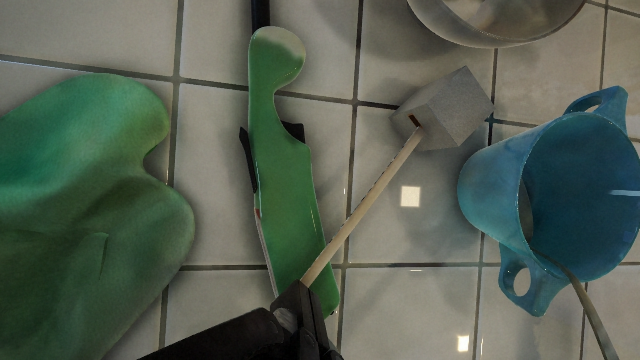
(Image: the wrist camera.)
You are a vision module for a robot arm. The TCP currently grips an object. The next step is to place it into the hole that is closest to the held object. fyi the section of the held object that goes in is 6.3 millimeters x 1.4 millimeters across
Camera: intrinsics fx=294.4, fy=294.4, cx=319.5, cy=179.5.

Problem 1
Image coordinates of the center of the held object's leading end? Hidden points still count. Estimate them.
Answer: (422, 129)
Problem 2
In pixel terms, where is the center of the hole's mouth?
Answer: (415, 121)
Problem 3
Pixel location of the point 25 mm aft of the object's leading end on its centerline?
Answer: (399, 159)
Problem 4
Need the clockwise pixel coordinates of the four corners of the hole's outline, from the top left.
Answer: (408, 115), (412, 114), (422, 127), (417, 128)
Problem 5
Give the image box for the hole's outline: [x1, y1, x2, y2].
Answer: [408, 114, 422, 128]
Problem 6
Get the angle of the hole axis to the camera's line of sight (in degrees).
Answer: 60 degrees
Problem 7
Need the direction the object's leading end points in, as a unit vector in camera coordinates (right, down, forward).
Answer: [0.62, -0.75, 0.21]
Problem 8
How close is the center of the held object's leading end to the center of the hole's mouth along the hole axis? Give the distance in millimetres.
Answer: 1.1 mm
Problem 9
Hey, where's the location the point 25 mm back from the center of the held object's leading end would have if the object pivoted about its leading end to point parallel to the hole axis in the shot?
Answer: (394, 156)
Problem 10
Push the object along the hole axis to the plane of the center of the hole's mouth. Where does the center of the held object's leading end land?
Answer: (423, 128)
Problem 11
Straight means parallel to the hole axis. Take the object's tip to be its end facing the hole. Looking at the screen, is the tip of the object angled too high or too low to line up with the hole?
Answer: Too high
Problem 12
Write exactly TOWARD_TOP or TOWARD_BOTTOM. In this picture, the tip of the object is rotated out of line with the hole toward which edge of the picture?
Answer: TOWARD_TOP
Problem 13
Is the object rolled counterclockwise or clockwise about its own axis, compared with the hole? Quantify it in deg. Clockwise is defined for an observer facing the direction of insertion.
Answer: Unclear from this view: somewhere between 20 degrees clockwise and 24 degrees counterclockwise. I'd look again from closer, or from another side.
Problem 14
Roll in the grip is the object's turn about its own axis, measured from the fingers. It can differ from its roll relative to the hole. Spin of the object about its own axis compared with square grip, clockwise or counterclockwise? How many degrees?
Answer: Can't tell exactly from this view: probably between 6 degrees clockwise and 38 degrees counterclockwise. A closer look or another angle would help.
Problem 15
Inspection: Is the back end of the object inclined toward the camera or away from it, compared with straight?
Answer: The back end is inclined 2° toward the camera.
